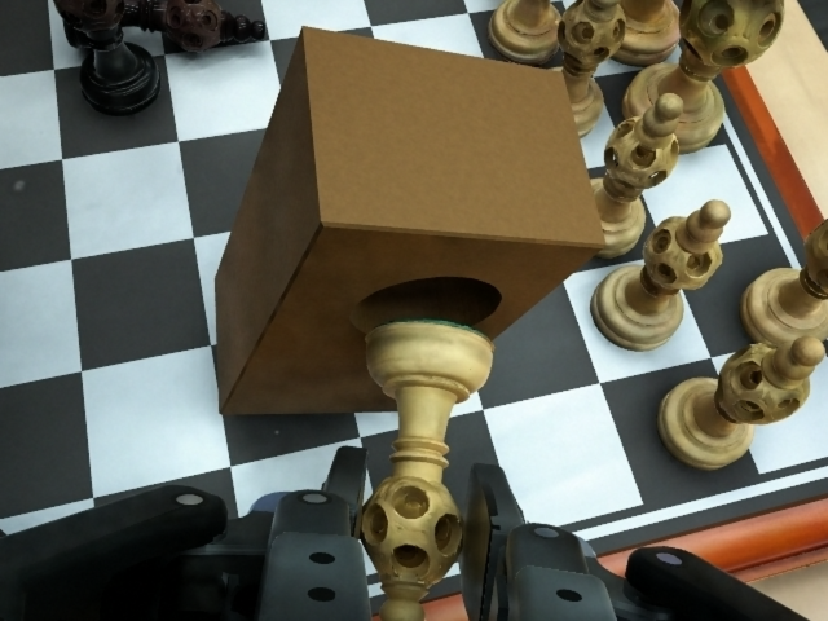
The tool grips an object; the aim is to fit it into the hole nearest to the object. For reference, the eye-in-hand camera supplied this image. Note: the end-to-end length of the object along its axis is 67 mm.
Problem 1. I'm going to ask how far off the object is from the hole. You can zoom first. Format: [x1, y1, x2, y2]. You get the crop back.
[170, 141, 650, 621]
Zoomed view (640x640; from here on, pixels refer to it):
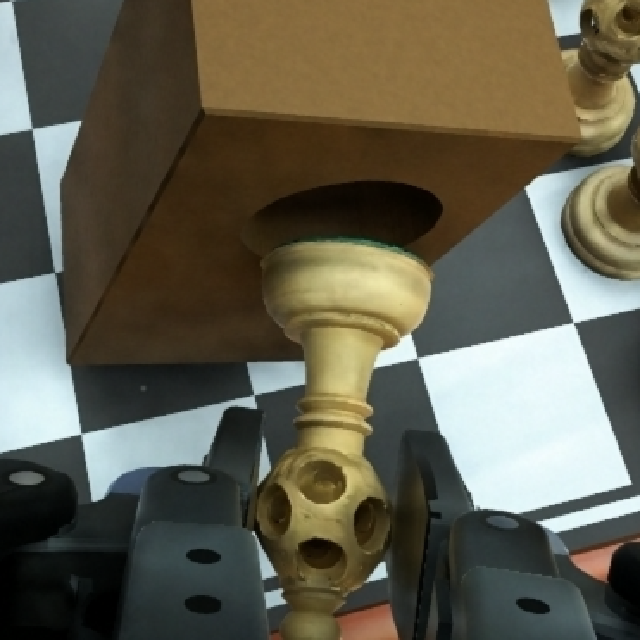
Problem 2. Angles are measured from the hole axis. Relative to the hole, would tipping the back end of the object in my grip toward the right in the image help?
Yes
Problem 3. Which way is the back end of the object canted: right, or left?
It's canted left.
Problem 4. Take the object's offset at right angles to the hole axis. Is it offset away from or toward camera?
Away
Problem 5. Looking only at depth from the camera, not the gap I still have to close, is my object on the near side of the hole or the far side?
It's on the far side.
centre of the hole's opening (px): x=342, y=226
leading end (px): x=347, y=266
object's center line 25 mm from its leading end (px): x=335, y=411
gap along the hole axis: 3.8 mm
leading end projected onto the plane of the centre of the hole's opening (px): x=344, y=245
